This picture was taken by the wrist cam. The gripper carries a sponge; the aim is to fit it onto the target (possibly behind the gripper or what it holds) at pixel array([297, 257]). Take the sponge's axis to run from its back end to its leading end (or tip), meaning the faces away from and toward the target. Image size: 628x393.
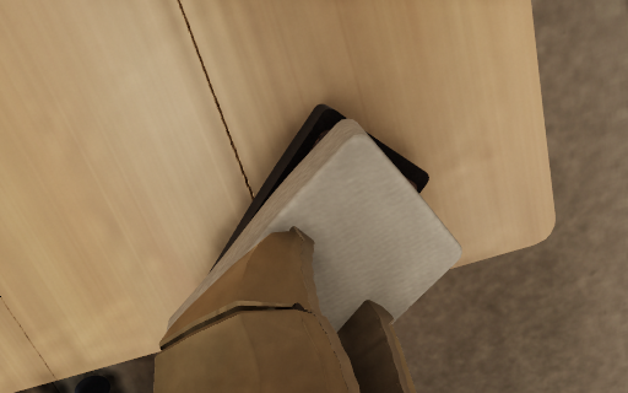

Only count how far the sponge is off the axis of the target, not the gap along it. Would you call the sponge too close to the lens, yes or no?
Yes
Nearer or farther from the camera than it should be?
nearer
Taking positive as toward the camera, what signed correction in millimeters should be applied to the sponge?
-1 mm
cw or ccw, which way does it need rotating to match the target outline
ccw
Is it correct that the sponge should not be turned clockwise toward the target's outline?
Yes
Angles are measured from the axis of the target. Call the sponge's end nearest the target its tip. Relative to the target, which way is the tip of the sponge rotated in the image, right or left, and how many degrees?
Left, 8 degrees
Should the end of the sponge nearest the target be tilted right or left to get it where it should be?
right
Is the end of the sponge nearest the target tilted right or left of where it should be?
left
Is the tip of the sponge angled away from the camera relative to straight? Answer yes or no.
no
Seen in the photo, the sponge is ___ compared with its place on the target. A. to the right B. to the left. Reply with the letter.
A
